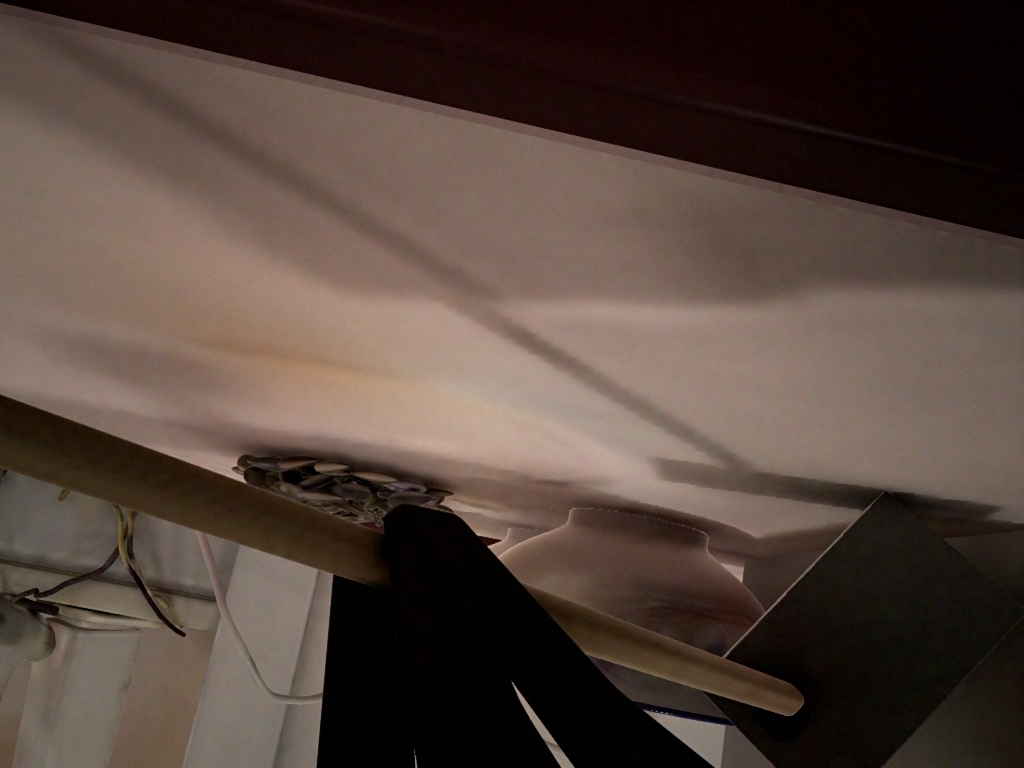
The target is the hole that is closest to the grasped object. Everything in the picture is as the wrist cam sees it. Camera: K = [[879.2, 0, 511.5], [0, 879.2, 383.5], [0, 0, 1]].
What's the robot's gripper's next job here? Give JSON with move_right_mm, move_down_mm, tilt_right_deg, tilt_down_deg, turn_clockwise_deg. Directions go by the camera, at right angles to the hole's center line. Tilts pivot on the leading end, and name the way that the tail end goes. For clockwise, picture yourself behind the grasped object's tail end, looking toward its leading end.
{"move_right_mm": -2.0, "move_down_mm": 3.3, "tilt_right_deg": 25, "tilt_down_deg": 9, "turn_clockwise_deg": 0}
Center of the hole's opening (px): (782, 713)
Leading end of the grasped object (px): (790, 700)
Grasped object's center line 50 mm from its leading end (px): (699, 668)
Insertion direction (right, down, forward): [0.21, 0.28, 0.94]
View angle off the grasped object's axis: 22 degrees
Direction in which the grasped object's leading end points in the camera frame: [0.60, 0.38, 0.70]
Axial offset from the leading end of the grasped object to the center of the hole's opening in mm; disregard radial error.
Can't tell exactly when looking along the axis: about 0 to 17 mm. A side view would settle it.
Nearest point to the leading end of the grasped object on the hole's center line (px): (783, 714)
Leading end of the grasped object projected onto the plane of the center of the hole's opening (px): (789, 699)
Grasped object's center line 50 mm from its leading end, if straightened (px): (813, 713)
